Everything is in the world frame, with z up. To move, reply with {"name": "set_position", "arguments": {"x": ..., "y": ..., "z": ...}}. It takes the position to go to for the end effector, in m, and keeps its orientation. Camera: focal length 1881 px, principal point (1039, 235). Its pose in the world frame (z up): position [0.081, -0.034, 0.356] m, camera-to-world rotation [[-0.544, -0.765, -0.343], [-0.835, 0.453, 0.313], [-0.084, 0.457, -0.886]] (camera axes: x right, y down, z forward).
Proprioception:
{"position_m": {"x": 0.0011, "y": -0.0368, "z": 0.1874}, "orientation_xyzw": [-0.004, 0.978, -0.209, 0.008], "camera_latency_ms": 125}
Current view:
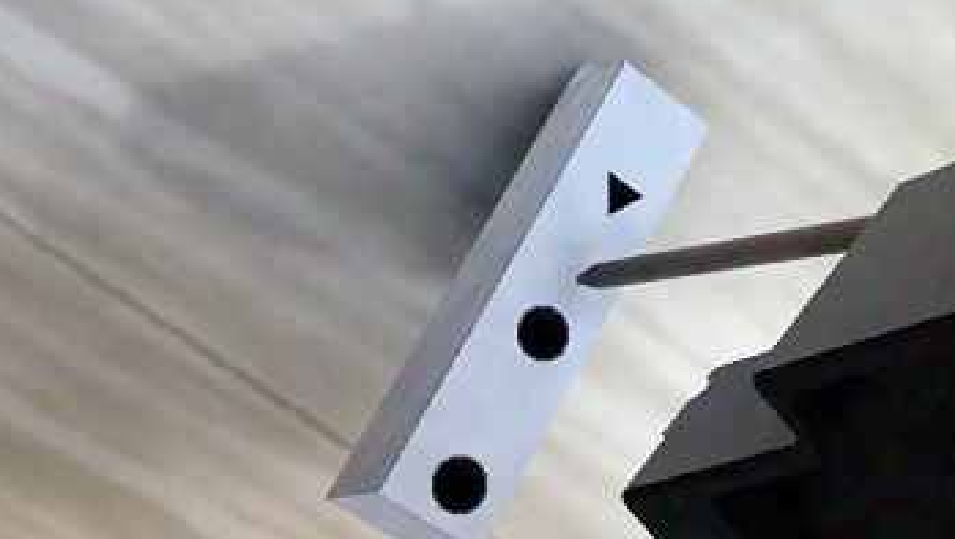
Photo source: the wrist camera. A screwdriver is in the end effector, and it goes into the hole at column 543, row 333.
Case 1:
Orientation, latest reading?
[-0.004, 0.978, -0.209, 0.008]
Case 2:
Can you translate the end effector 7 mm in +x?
{"name": "set_position", "arguments": {"x": 0.0081, "y": -0.0368, "z": 0.1874}}
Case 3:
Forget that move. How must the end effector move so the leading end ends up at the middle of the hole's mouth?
{"name": "set_position", "arguments": {"x": -0.0018, "y": -0.0296, "z": 0.1967}}
